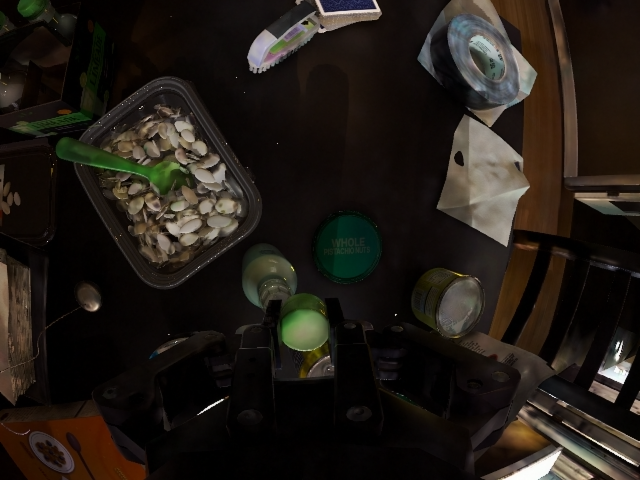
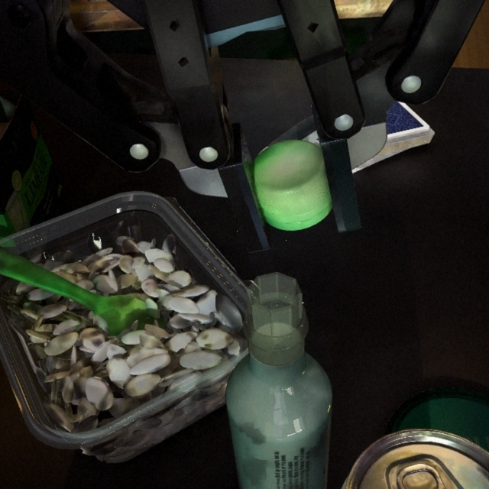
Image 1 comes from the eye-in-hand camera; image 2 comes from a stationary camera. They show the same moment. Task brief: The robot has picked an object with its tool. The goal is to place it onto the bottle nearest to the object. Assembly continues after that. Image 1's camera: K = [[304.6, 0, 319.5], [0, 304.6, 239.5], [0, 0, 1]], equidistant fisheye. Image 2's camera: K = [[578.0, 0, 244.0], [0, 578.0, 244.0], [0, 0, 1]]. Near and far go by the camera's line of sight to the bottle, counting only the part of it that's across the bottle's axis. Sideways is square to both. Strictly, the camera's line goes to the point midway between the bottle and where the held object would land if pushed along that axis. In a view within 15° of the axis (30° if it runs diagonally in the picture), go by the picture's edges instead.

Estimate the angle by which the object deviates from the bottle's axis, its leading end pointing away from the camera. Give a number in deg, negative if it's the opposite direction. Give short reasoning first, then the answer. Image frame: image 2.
If it were straight, the object would be seen about 52° from end-on
It's seen about 46° from end-on
Its back end leans 52 - 46 = 6° toward the camera, so its leading end points away from the camera
So: 6

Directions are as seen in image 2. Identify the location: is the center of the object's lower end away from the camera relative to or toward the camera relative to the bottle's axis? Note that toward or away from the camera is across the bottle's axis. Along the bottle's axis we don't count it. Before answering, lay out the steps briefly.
Image 2: leading end at (297, 203), bottle at (274, 291)
Image 1: leading end at (303, 314), bottle at (279, 306)
Let g be the gap along the axis, d the offset away from image 2's camera, and s the offset to the right in image 2
s ≈ 8.9 mm
In image 2 it looks 29.5 mm out along the axis: 0.68 g + 0.73 d - 0.02 s = 29.5
In image 1 it looks 8.7 mm out along the axis: 0.33 g - 0.89 d + 0.31 s = 8.7
Solving: g = 36.3 mm, d = 6.8 mm
So: away
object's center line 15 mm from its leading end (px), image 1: (304, 328)
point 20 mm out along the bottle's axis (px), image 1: (283, 317)
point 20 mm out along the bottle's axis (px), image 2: (272, 252)
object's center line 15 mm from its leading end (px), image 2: (288, 170)
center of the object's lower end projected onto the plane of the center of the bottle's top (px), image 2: (297, 278)
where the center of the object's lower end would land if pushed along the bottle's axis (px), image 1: (292, 295)

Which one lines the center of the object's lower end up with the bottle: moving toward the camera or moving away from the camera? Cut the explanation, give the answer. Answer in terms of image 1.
away

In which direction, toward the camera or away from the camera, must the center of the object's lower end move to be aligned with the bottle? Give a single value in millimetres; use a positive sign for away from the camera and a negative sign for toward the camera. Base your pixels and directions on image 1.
2.7
